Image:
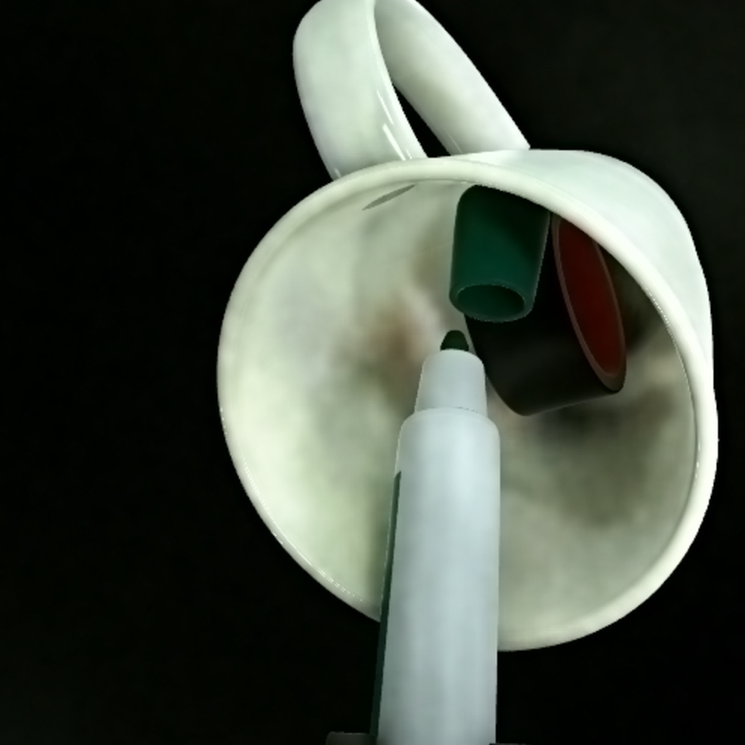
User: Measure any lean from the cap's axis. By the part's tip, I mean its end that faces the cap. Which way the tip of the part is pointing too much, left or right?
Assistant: It points too much to the left.
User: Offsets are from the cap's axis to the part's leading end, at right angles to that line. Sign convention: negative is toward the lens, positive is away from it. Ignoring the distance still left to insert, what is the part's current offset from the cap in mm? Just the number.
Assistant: -3.2
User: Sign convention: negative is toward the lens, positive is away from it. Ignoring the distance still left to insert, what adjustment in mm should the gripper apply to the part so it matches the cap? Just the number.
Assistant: 3.2
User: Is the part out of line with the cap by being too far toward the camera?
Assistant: Yes
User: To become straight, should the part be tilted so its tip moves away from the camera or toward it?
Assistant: It should be tilted so its tip moves toward the camera.
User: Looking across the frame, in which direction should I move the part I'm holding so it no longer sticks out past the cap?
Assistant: To the right.
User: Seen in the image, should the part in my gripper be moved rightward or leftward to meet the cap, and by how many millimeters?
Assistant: Rightward, 5.6 mm
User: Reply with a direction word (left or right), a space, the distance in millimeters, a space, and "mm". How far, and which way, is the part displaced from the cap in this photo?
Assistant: left 5.6 mm
